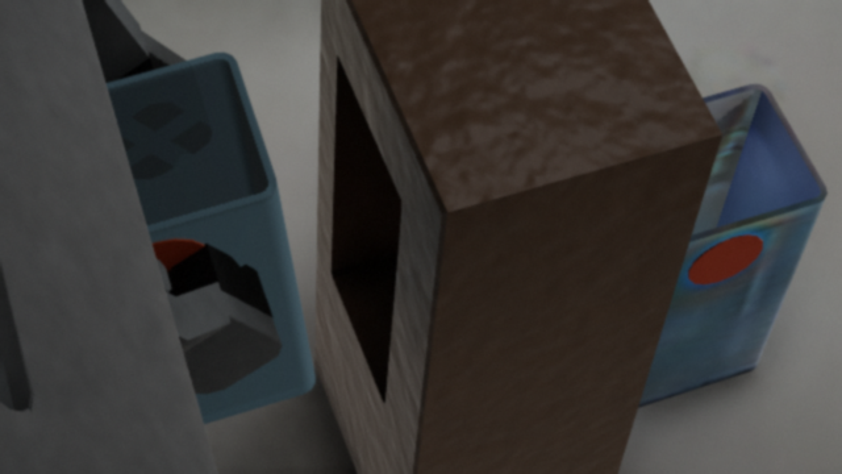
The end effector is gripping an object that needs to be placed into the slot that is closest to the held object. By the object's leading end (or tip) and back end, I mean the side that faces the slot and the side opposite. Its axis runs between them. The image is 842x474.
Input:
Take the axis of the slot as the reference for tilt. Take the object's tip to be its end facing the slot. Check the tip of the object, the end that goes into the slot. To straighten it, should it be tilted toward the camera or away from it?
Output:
Away from it
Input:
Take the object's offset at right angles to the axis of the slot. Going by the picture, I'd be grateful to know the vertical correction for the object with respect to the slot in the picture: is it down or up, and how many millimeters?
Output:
Down, 5.9 mm
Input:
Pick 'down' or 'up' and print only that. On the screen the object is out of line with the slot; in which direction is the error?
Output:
up
